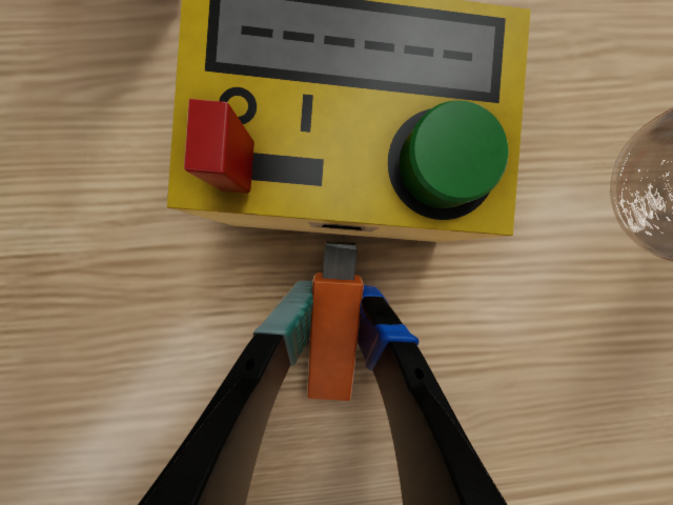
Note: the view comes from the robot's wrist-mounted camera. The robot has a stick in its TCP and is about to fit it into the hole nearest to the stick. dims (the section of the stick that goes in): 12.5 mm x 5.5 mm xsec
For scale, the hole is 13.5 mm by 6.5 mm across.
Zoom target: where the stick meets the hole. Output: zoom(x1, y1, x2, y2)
zoom(260, 180, 450, 370)
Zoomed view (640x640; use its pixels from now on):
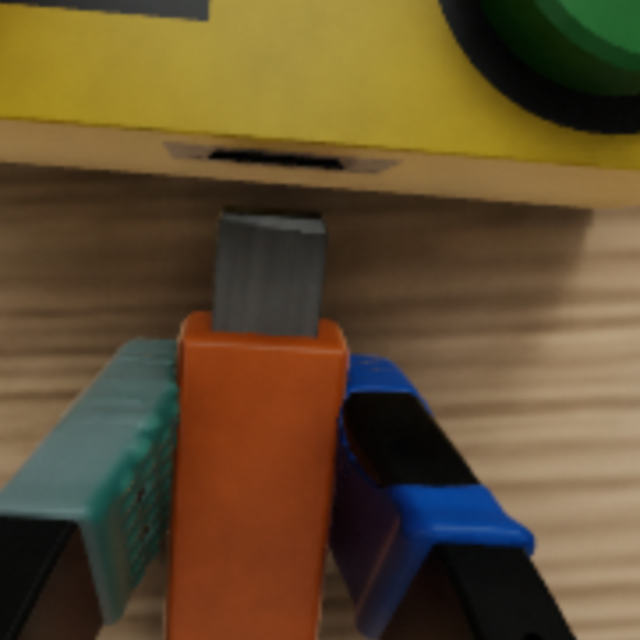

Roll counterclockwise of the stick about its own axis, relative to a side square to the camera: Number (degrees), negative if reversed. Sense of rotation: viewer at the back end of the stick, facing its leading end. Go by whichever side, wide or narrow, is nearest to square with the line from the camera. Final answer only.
-2

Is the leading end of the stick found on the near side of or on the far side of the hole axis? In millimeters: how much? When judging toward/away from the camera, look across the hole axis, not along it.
Can't tell exactly from this view: somewhere between 3 mm to the far side and 17 mm to the far side. A closer look or another angle would help.

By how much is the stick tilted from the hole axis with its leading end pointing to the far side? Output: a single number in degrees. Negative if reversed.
-14

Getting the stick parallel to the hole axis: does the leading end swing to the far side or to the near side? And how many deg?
Far side, 14°

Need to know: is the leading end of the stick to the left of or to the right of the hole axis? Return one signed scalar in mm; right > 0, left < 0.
0

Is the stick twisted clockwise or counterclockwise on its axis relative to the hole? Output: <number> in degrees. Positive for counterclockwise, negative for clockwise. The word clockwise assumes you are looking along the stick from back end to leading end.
1

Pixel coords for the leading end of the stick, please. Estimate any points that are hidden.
(273, 211)

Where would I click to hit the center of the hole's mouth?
(279, 159)

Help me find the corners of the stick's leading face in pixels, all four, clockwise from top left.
(219, 202), (325, 210), (330, 220), (217, 212)

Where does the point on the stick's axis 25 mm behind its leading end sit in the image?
(257, 409)

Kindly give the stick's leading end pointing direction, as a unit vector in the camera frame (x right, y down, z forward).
[0.07, -0.96, -0.25]

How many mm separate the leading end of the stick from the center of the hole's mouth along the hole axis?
5 mm

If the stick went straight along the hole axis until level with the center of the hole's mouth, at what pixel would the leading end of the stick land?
(276, 164)

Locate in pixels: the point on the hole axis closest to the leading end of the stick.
(275, 209)
